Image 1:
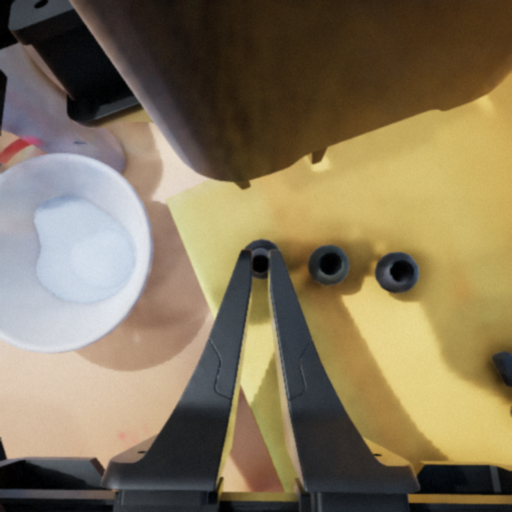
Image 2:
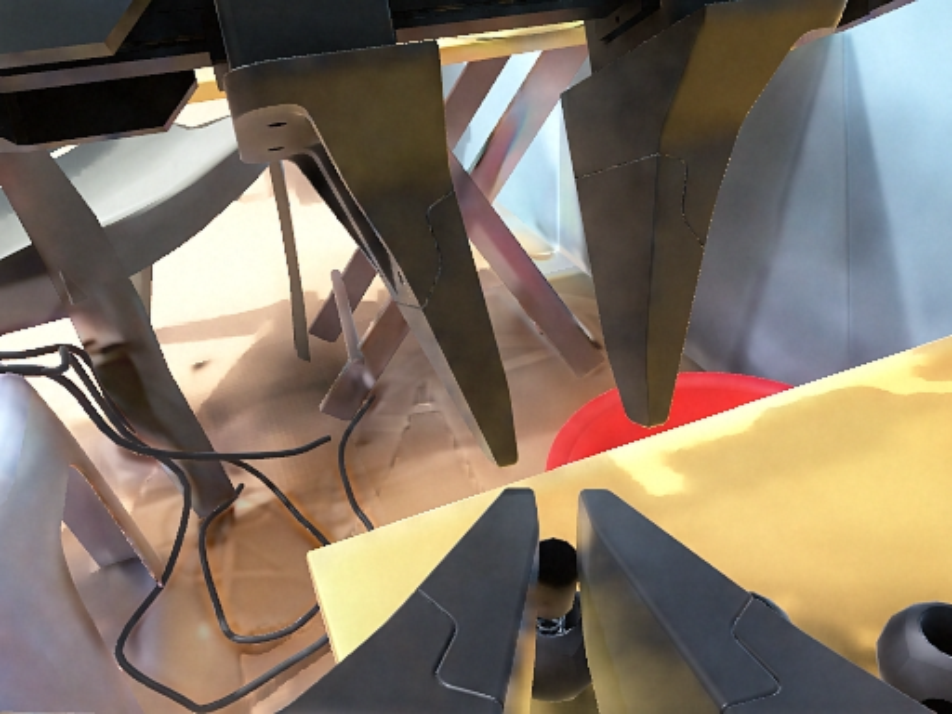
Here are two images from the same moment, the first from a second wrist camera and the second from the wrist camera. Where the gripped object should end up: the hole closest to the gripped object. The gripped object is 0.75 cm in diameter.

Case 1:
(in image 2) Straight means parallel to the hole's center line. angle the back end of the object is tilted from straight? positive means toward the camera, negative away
+19°

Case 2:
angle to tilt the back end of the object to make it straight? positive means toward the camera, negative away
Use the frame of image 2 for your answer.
-19°
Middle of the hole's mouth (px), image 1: [260, 257]
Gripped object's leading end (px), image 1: [260, 256]
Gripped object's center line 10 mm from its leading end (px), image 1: [260, 262]
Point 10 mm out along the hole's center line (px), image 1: [259, 255]
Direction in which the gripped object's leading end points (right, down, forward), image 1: [0.01, -0.23, 0.97]
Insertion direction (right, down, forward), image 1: [0.08, 0.10, 0.99]
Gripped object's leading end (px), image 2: [548, 596]
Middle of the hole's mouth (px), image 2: [549, 610]
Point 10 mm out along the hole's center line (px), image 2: [547, 564]
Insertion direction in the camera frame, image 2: [0.08, 0.84, 0.53]
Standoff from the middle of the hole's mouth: 3.0 mm
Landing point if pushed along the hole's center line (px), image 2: [549, 609]
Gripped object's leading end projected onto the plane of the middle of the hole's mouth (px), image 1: [260, 257]
